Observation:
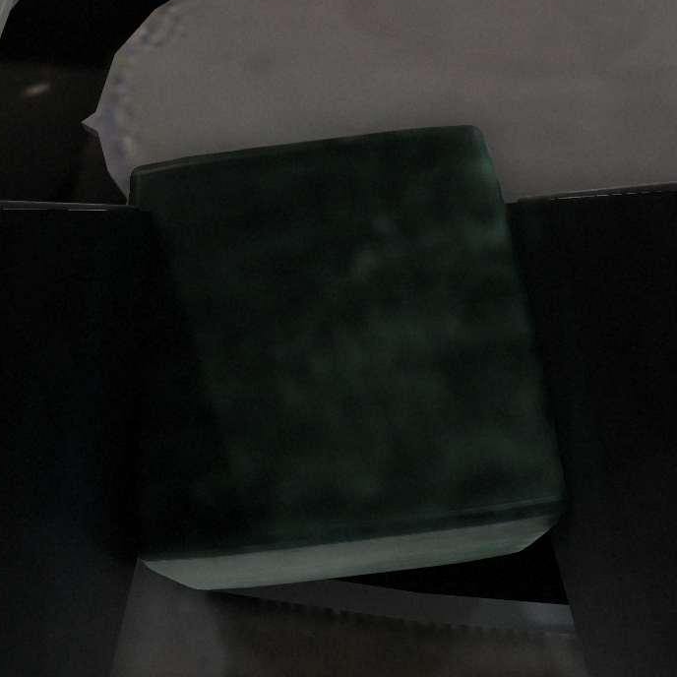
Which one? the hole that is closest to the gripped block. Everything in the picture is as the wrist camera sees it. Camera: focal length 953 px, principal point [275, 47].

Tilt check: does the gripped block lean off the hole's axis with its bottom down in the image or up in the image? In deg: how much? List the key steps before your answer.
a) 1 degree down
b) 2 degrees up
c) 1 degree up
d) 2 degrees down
Bottom at [336, 406]
20 mm back along its center line: [330, 350]
If it were straight, that would be at [331, 342]
The difference has a component of 8.0 px down in the image
At about 12.34 px/mm, that's 8.0 / 12.34 = 0.6 mm
Its top leans asin(0.6 / 20) = 2° that way, so its bottom points up in the image
=> b
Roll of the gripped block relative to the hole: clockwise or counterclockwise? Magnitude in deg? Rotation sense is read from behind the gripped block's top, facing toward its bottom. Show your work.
Across its bottom, its midline runs from [186, 424] to [487, 388]
Matched to the hole, that would run from [188, 395] to [491, 418]
So it's rolled about 11° counterclockwise
=> 11 degrees counterclockwise
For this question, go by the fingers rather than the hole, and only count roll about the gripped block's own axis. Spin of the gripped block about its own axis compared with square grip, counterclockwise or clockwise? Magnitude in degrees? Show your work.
Across its bottom, its midline runs from [186, 424] to [487, 388]
Square in the fingers, that would run from [187, 407] to [490, 405]
So it's rolled about 6° counterclockwise
=> 6 degrees counterclockwise
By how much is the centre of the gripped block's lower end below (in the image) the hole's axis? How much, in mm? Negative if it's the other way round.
-1.0
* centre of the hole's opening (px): [415, 417]
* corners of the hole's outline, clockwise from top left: [248, 242], [591, 261], [630, 642], [207, 600]
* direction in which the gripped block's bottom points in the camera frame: [0.08, 0.54, 0.83]
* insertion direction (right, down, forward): [0.08, 0.57, 0.82]
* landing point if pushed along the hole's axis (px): [337, 409]
